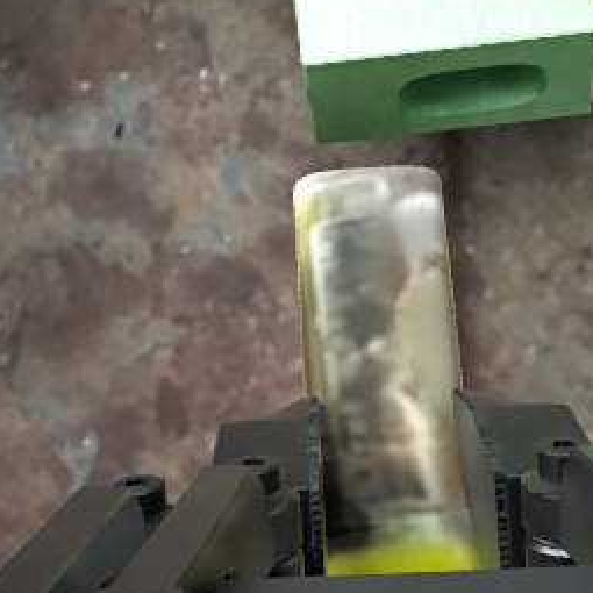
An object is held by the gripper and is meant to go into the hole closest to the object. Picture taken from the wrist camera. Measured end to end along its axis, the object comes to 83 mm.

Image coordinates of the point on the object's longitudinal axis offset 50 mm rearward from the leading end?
(393, 480)

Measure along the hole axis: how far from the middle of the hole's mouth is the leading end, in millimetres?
11.0 mm

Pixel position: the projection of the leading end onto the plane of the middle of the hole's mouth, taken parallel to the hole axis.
(358, 125)

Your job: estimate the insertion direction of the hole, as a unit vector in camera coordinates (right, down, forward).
[-0.06, -0.79, 0.61]

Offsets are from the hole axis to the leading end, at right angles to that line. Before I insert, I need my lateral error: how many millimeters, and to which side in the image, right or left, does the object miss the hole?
19.8 mm, left

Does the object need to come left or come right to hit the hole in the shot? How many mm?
Right, 19.8 mm

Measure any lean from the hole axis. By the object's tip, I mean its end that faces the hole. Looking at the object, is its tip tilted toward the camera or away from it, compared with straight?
toward

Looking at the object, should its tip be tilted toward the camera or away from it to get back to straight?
away

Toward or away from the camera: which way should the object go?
Toward the camera

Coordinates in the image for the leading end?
(364, 179)

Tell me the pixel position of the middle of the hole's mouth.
(471, 90)

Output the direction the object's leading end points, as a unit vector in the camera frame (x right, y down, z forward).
[-0.05, -0.85, 0.52]

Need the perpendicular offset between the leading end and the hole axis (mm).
20.6 mm
